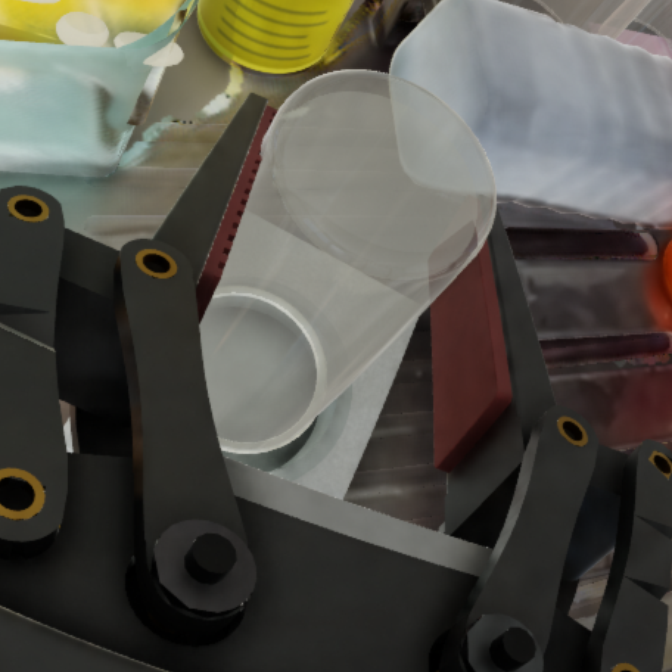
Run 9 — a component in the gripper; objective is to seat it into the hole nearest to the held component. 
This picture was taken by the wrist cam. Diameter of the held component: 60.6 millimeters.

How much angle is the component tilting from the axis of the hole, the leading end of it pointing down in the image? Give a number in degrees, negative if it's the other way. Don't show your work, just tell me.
+6.3
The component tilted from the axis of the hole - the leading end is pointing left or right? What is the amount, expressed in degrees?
left, 1.4°
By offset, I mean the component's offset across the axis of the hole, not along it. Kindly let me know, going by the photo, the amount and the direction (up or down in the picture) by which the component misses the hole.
Up, 3 mm
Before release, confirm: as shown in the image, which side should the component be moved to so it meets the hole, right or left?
Right
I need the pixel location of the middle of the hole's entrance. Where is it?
(248, 380)
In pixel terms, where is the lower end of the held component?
(241, 368)
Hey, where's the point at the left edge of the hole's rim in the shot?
(153, 376)
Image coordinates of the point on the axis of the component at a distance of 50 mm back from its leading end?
(283, 312)
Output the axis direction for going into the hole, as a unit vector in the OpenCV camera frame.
[-0.19, 0.40, 0.89]
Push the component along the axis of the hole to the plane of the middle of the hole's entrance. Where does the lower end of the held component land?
(238, 371)
